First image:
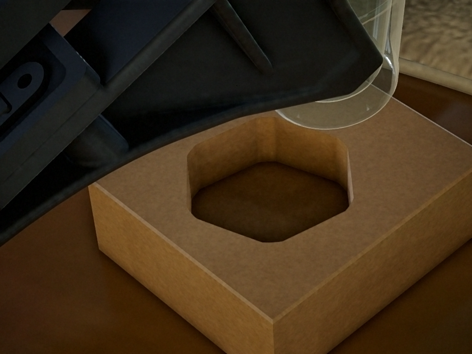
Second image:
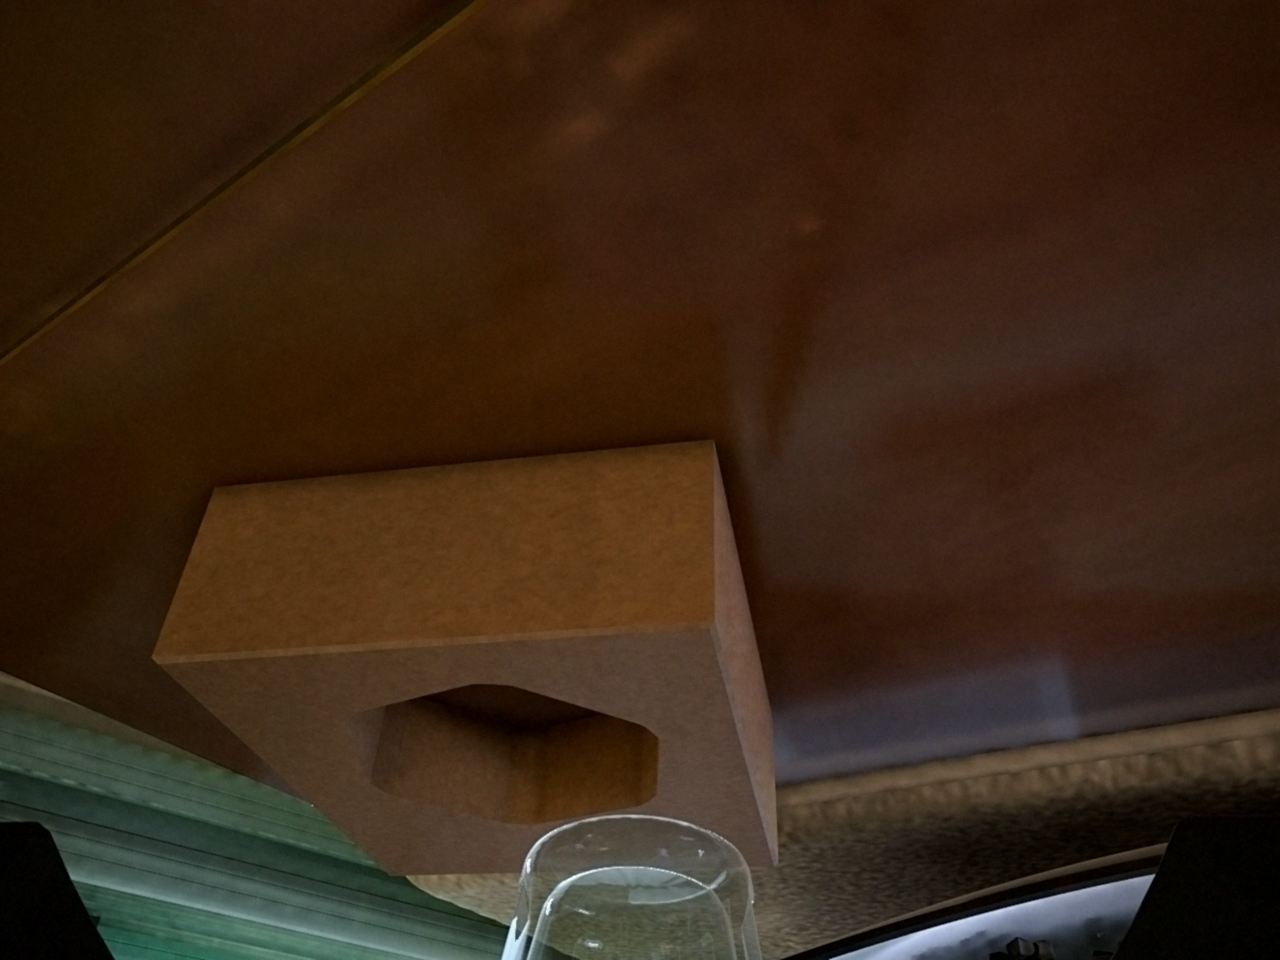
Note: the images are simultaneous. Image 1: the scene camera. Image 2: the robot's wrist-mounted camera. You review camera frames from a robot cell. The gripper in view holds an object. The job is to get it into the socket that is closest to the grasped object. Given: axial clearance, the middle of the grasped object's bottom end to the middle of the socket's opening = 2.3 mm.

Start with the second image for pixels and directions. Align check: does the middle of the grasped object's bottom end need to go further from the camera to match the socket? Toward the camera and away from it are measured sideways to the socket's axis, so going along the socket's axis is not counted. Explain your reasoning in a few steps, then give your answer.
The second image: leading end at (637, 864), socket at (507, 762)
The first image: leading end at (331, 84), socket at (268, 176)
Let g be the gap along the axis, d the offset away from the second image's camera, and s the offset to the right in the second image
s ≈ 20.5 mm
In the second image it looks 13.7 mm out along the axis: 0.92 g + 0.4 d - 0.03 s = 13.7
In the first image it looks 18.2 mm across the axis (right is positive): 0.89 d - 0.45 s = 18.2
Solving: g = 2.2 mm, d = 30.8 mm
Answer: no
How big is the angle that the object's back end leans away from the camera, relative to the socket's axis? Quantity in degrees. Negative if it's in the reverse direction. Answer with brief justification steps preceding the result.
Leading end at (637, 864)
10 mm back along its center line: (634, 926)
If it were straight, that would be at (634, 928)
The difference has a component of 2.1 px nearer to the camera
At about 1.95 px/mm, that's 2.1 / 1.95 = 1.1 mm
Its back end leans asin(1.1 / 10) = 6° that way, so its leading end points further from the camera
Answer: -6
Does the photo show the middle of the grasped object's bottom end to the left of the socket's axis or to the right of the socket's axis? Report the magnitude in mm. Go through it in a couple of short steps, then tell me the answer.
Leading end at (637, 864), socket at (507, 762)
Gap along the axis ≈ 2.3 mm
Pushed straight in, it lands at (637, 849)
Its miss has a component of 136.0 px to the right
Scale that way ≈ 6.63 px/mm
Offset = 136.0 / 6.63 = 20.5 mm
Answer: right, 20.5 mm
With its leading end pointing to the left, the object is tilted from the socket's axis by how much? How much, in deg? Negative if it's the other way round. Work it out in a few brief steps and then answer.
Leading end at (637, 864)
10 mm back along its center line: (634, 926)
If it were straight, that would be at (634, 928)
The difference has a component of 0.6 px to the left
At about 6.45 px/mm, that's 0.6 / 6.45 = 0.1 mm
Its back end leans asin(0.1 / 10) = 1° that way, so its leading end points to the right
Answer: -1
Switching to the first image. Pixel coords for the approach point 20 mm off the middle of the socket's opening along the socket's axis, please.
(265, 118)
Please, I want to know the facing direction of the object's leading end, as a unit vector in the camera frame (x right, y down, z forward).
[0.14, 0.67, 0.73]
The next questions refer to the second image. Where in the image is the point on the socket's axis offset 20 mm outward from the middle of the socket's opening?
(489, 911)
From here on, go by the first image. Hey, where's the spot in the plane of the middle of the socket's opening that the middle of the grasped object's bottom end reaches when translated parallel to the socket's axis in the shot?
(331, 91)
